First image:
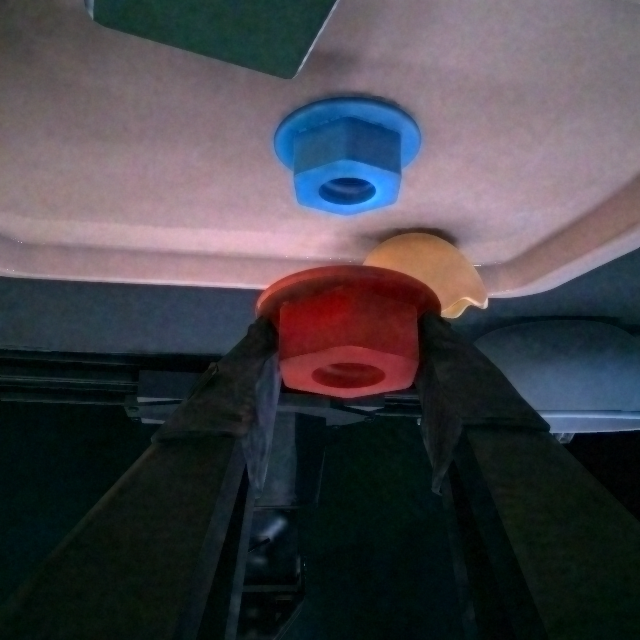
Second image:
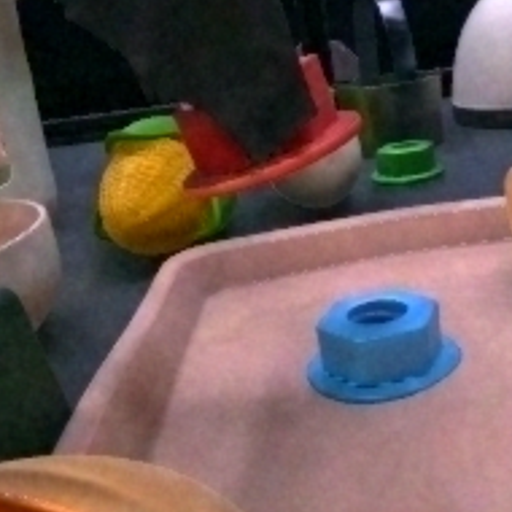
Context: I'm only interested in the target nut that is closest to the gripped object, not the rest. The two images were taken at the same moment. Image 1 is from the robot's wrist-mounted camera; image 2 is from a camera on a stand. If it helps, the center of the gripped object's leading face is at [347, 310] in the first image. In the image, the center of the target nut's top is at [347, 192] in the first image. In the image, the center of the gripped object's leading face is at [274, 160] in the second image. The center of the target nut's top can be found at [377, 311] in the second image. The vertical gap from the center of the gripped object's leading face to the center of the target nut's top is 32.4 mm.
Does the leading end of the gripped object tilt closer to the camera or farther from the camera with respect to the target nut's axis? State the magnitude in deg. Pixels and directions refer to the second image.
farther, 1°

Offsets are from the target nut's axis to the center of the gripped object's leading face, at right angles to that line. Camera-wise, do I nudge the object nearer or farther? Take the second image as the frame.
farther

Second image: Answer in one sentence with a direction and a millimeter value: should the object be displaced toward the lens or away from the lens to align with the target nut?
It should be displaced 2.1 mm away from the lens.

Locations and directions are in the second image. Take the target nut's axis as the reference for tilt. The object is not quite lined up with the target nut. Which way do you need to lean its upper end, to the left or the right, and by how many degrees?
To the right, 11°
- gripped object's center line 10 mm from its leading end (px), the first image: [347, 359]
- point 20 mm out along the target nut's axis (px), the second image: [364, 214]
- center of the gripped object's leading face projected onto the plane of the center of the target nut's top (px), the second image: [306, 326]
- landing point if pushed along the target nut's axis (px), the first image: [347, 156]
